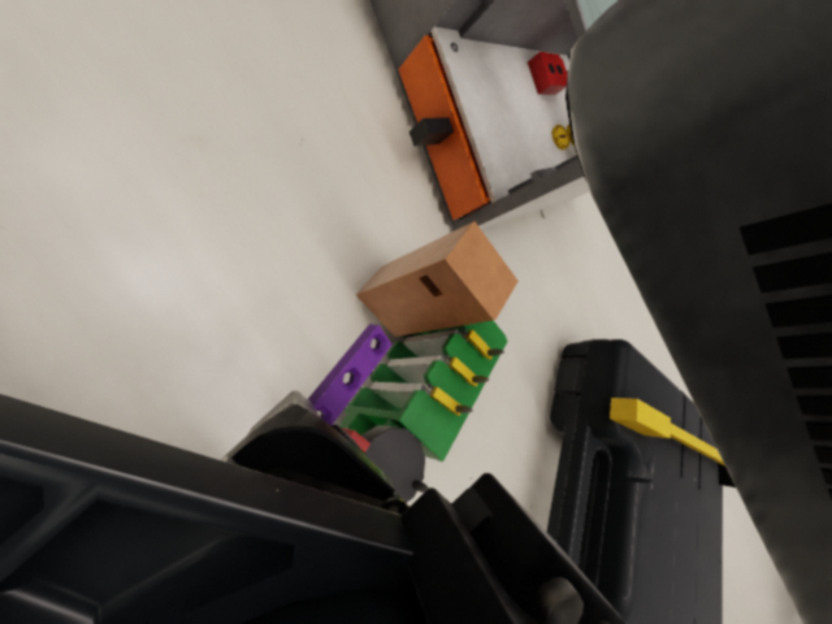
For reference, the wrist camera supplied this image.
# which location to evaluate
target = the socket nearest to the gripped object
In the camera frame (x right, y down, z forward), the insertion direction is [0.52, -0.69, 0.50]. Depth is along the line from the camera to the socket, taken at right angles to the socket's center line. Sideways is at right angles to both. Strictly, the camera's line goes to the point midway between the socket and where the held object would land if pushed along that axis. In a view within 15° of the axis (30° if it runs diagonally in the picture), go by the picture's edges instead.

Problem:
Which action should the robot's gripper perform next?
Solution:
Turn the gripped object 17° counterclockwise, as seen from its tail end. Shift the gripped object 4.5 mm right and 2.0 mm to the far side. Then guide it straight in.
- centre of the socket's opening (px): (430, 286)
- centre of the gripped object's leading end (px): (381, 334)
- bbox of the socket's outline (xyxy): [418, 274, 443, 297]
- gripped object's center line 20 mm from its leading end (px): (352, 370)
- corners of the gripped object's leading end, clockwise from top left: (369, 323), (379, 324), (392, 344), (383, 343)
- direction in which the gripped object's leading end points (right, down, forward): [0.51, -0.69, 0.51]
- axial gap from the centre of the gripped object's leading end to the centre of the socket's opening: 35.8 mm
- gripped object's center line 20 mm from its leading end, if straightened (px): (352, 371)
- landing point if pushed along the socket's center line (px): (424, 278)
